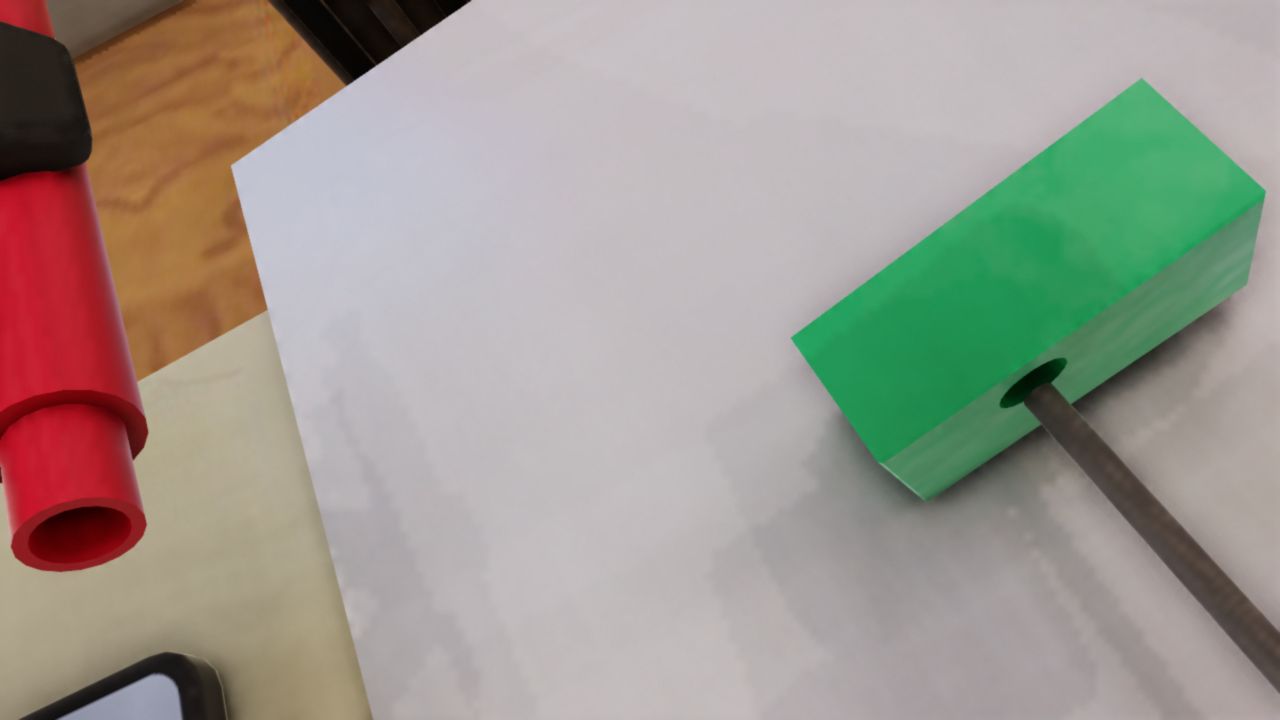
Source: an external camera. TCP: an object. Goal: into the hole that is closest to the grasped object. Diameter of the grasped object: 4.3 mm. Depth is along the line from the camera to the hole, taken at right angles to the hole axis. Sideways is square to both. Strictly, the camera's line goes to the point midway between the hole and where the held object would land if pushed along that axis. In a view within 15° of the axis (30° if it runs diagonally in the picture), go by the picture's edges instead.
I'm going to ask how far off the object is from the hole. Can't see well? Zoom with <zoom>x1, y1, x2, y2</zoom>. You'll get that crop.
<zoom>880, 270, 1200, 590</zoom>
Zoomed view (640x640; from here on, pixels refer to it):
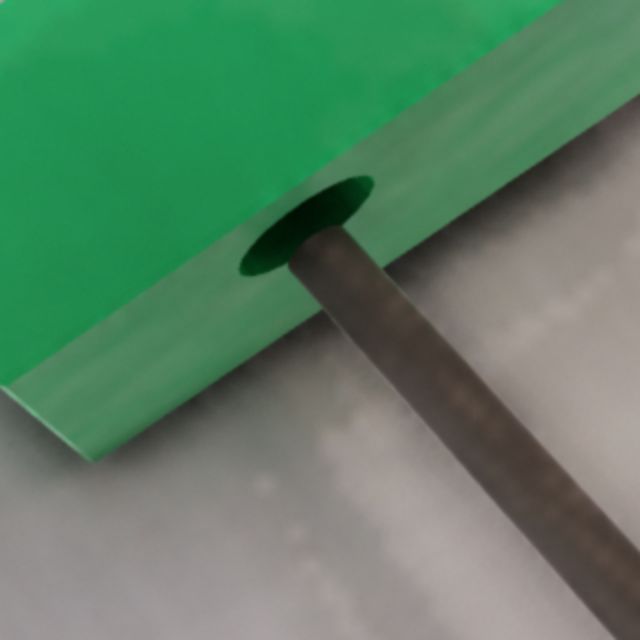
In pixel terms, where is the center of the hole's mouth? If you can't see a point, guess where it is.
(306, 226)
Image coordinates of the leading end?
(316, 248)
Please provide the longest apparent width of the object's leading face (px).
69
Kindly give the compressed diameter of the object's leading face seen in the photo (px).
26
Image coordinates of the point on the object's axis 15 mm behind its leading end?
(474, 425)
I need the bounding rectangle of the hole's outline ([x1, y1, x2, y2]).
[238, 175, 374, 276]
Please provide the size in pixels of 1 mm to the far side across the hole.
4.2
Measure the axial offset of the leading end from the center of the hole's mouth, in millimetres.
1
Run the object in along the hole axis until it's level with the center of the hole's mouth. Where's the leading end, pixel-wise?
(302, 232)
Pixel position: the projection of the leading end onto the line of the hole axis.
(320, 243)
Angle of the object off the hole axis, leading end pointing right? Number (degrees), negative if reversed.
-2.2
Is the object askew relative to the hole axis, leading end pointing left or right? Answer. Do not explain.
left
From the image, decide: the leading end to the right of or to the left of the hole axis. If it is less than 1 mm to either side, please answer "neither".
neither
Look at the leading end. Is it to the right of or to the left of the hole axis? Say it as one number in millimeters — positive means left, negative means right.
0
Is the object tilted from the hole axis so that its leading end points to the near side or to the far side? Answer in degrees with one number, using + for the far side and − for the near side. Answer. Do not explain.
7.0
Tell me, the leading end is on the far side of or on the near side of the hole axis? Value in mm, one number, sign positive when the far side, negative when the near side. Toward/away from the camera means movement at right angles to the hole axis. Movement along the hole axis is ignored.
1
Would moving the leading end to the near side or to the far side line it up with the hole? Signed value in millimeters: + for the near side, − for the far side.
1
